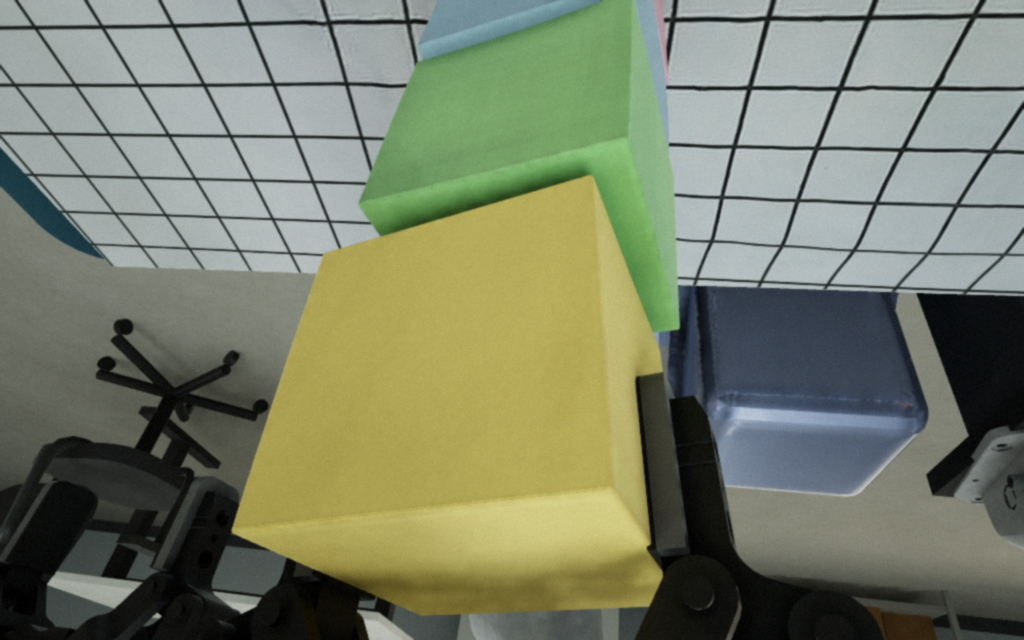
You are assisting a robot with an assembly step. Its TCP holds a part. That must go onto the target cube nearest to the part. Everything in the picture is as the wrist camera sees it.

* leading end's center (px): x=505, y=305
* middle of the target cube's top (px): x=528, y=273
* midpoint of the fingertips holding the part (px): x=500, y=417
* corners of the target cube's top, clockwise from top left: x=351, y=206, x=629, y=139, x=682, y=331, x=466, y=356
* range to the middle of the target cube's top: 16.4 cm
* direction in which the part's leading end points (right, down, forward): [0.04, -0.79, 0.61]
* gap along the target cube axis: 8 mm
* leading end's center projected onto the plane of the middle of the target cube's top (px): x=509, y=284
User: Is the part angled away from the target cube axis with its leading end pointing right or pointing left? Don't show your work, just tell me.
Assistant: left
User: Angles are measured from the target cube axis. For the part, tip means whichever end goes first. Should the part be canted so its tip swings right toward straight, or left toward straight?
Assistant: Right
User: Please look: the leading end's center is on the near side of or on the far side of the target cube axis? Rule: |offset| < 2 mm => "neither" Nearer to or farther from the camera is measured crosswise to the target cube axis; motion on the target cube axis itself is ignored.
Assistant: far side
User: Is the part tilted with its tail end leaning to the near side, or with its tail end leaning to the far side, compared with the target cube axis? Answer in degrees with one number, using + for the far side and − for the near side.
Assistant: -1.2
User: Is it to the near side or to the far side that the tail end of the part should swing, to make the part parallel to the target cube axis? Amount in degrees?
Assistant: far side, 1.2 degrees
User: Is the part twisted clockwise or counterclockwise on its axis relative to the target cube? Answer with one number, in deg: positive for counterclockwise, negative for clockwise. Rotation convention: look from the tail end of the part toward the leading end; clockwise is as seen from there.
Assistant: 0.9
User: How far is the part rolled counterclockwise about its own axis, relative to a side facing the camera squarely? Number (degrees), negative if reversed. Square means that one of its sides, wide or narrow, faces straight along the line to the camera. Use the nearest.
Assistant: 25.5
